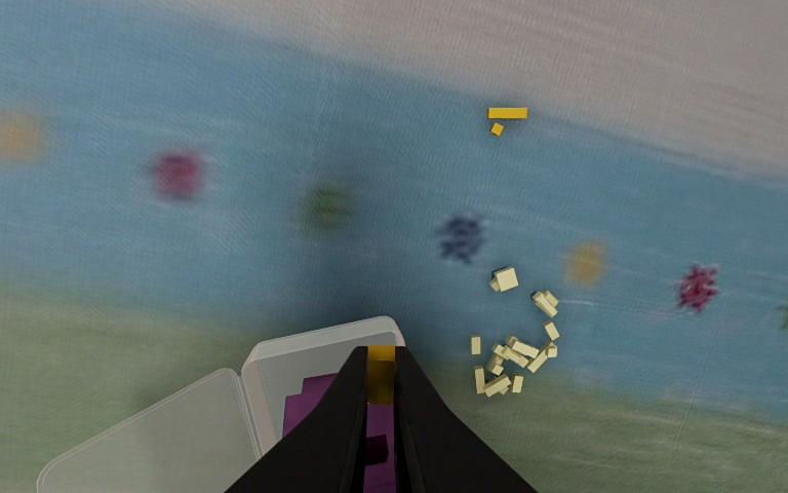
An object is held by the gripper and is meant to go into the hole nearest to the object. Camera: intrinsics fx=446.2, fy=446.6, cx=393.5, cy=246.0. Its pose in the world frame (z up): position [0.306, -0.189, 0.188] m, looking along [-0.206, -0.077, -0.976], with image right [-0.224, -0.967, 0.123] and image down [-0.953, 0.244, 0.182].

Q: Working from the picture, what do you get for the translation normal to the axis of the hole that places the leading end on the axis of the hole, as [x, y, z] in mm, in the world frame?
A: [1.5, 5.9, -2.8]
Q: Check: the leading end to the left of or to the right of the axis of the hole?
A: Right
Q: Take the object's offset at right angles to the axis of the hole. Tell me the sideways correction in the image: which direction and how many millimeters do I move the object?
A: Left, 6 mm
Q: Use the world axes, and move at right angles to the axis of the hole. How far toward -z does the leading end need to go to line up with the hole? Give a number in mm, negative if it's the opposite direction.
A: +3
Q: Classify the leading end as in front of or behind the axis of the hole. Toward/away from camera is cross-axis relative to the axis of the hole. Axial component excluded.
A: In front
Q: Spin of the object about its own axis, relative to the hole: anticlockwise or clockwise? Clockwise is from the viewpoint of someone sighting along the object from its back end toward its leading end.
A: Clockwise
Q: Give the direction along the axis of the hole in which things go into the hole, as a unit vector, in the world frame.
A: [-0.95, 0.10, -0.31]
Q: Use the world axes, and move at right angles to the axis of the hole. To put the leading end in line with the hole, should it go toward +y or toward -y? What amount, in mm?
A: 6 mm +y
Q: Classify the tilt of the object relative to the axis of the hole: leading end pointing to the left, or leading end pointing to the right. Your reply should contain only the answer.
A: Left
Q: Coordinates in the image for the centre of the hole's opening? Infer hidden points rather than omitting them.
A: (366, 451)
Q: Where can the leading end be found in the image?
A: (380, 399)
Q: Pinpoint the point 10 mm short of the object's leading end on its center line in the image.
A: (381, 370)
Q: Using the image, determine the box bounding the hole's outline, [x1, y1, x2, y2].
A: [344, 434, 388, 468]
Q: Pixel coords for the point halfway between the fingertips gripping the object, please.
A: (381, 365)
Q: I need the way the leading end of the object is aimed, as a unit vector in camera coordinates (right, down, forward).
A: [-0.03, 0.88, 0.48]
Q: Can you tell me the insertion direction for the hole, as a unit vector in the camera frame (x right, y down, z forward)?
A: [0.08, 0.87, 0.49]
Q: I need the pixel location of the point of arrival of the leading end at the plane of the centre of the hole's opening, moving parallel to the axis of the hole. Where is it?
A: (388, 456)
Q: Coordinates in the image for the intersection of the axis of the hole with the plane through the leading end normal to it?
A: (357, 394)
